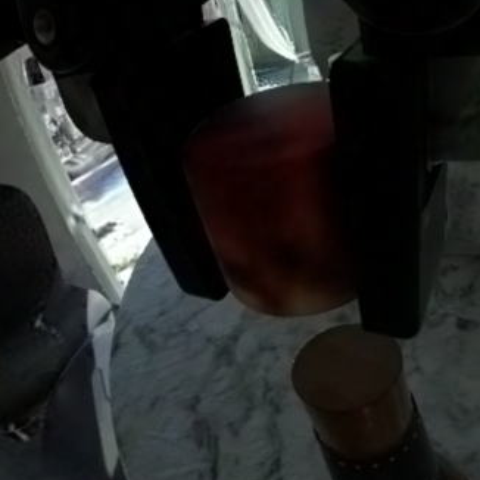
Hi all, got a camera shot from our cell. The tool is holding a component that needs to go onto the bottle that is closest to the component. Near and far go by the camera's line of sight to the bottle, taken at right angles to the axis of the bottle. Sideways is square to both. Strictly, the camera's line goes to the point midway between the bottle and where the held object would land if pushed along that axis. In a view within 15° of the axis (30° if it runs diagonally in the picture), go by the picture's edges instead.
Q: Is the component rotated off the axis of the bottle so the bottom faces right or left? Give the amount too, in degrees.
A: 1.3 degrees left
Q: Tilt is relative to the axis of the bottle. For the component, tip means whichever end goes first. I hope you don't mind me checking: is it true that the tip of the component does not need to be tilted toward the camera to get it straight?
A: No
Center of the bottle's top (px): (345, 363)
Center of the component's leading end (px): (308, 249)
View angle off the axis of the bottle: 41.5 degrees
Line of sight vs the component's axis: 50.4 degrees
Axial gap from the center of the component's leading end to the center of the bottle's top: 26.4 mm
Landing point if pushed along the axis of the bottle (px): (346, 364)
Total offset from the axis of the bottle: 0.5 mm
